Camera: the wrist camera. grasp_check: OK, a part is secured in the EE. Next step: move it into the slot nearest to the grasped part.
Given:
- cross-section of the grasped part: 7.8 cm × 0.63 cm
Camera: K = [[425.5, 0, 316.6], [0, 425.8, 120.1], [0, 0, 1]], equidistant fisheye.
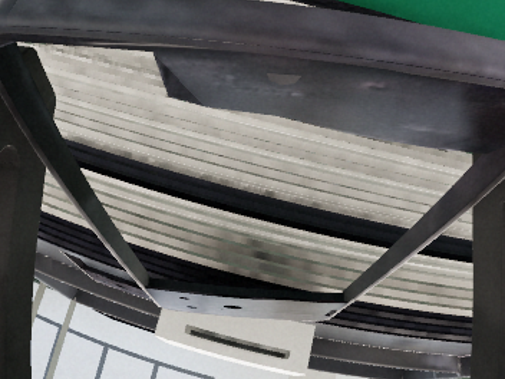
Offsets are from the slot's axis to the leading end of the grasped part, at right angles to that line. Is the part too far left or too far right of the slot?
right

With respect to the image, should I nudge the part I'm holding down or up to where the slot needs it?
down

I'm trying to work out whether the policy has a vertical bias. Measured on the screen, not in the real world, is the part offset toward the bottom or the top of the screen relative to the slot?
Top

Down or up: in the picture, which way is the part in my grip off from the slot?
up

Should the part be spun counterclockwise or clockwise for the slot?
Clockwise
